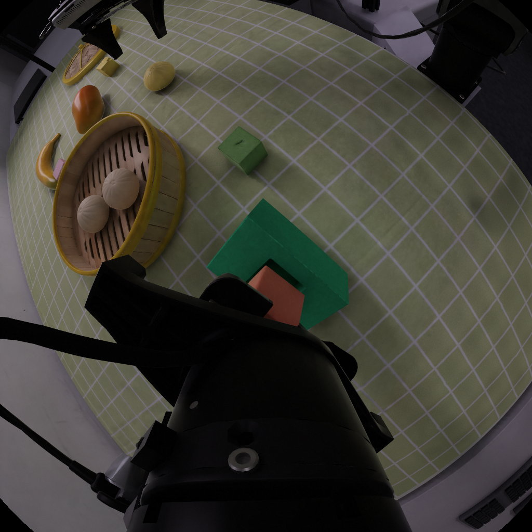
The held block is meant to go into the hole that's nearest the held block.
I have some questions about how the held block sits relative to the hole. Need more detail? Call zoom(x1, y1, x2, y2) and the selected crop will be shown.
zoom(220, 220, 340, 340)
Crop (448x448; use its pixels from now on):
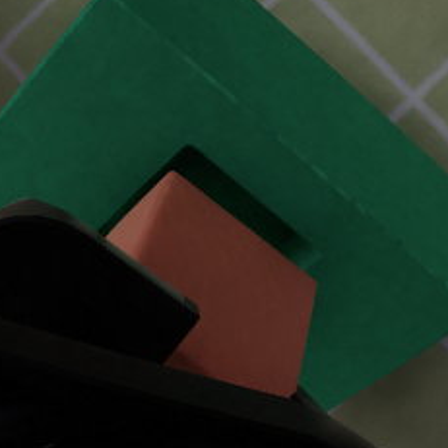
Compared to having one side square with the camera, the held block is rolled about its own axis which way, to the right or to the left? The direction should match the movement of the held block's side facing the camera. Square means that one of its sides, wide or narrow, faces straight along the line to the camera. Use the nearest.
right
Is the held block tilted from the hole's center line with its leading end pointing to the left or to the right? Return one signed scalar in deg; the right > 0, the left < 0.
0
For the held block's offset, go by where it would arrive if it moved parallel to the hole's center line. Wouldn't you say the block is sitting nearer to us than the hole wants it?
Yes
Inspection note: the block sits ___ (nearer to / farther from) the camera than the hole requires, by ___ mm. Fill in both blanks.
Nearer to, 6.8 mm
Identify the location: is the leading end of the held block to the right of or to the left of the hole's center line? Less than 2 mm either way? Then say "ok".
ok
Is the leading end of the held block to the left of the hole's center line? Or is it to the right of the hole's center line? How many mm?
right, 0.1 mm
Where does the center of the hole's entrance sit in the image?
(200, 249)
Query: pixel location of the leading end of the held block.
(189, 279)
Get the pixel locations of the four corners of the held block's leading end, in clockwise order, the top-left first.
(171, 167), (320, 283), (204, 373), (68, 274)
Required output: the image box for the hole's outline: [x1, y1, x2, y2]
[83, 141, 324, 341]
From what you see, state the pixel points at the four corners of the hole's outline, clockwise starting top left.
(83, 243), (188, 141), (324, 255), (210, 341)
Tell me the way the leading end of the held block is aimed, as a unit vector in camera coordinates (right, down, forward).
[0.25, -0.53, 0.81]
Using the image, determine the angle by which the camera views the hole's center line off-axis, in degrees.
40°
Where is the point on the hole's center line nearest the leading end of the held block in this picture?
(179, 304)
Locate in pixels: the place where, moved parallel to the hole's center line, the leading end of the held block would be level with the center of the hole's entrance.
(209, 225)
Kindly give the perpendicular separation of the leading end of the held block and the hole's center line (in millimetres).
6.8 mm
